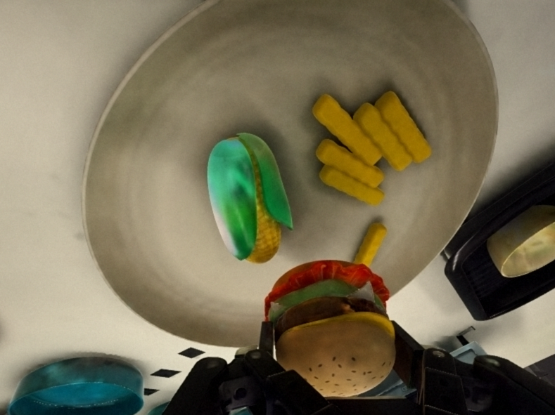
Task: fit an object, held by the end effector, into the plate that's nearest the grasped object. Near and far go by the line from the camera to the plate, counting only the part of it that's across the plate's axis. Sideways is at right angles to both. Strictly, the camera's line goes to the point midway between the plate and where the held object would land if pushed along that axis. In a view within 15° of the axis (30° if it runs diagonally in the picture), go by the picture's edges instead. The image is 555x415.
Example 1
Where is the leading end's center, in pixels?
(321,292)
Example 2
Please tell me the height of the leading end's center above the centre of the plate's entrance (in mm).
20.7 mm
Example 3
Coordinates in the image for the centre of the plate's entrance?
(307,247)
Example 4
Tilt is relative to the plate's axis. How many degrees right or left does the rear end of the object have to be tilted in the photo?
14° right.
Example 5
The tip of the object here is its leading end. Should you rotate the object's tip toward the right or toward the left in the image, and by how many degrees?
Toward the left, 14°
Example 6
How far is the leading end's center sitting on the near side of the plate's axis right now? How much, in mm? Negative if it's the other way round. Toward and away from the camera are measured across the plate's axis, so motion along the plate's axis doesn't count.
-23.5
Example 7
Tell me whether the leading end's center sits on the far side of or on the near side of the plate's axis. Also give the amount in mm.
Far side, 23.5 mm
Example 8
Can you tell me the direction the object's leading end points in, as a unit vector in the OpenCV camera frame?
[-0.01, -0.75, 0.66]
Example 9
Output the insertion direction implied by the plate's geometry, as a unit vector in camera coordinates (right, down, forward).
[-0.25, -0.69, 0.68]
